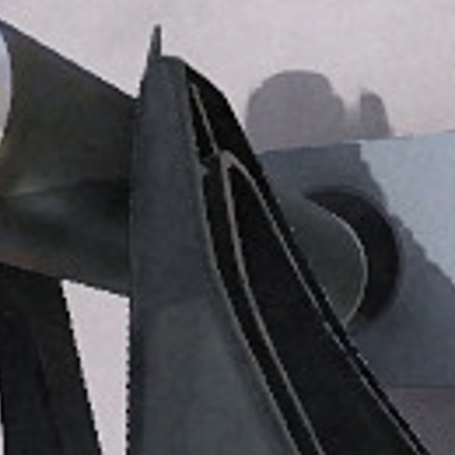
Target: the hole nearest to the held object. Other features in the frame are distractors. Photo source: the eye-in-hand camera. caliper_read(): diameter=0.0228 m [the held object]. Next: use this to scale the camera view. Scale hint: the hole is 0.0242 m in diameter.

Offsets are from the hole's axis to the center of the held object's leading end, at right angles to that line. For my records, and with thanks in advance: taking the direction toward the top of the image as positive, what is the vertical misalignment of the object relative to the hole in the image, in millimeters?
-2.5 mm
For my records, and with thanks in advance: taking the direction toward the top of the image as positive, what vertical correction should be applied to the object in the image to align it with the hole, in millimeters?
+2.5 mm
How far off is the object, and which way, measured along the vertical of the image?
2.5 mm toward the bottom
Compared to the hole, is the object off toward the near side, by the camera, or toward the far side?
Toward the far side, 2.5 mm.
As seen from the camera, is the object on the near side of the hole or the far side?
far
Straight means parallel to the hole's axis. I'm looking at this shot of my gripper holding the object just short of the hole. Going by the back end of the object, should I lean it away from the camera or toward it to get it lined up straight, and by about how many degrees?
Away from the camera, 2.3°
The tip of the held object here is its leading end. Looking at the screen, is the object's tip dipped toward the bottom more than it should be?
Yes
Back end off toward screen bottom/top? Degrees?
Toward screen top, 8.3°
